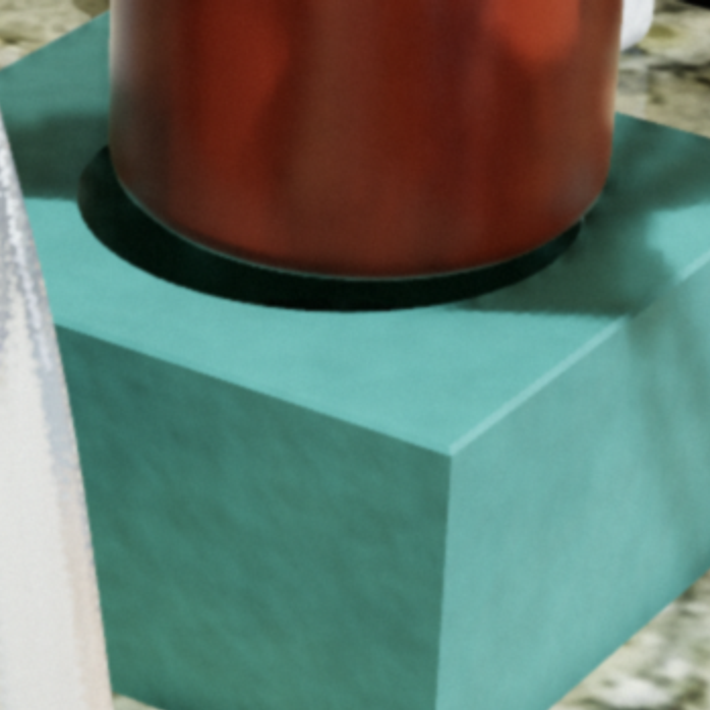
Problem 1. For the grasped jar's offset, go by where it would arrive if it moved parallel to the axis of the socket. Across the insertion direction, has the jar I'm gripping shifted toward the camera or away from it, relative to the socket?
It has shifted away from the camera.
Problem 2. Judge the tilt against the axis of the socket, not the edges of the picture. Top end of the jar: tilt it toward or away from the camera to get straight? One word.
away
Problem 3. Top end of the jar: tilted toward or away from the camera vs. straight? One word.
toward
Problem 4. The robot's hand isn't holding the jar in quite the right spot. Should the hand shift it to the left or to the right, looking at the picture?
It should shift it to the left.
